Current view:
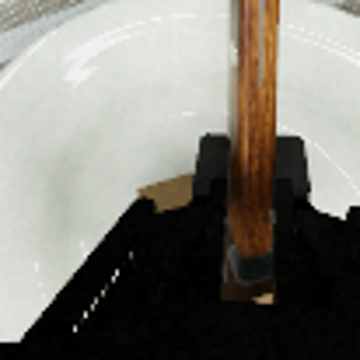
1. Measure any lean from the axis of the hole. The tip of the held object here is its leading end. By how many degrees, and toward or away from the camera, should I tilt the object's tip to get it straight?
18 degrees, toward the camera.
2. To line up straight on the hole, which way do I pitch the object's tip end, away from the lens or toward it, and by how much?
Toward the lens, 18°
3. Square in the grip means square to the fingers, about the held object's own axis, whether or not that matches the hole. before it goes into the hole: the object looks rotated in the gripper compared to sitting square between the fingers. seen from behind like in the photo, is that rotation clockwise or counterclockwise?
counterclockwise
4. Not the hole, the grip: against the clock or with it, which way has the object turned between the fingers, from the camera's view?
against
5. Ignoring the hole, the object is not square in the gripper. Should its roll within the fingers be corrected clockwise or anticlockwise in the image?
Clockwise
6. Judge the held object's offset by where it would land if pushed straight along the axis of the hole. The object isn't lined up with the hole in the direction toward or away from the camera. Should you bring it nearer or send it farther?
Nearer
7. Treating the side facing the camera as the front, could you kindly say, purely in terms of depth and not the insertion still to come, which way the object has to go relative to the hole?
Toward the front
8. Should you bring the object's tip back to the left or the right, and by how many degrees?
The right, 10°
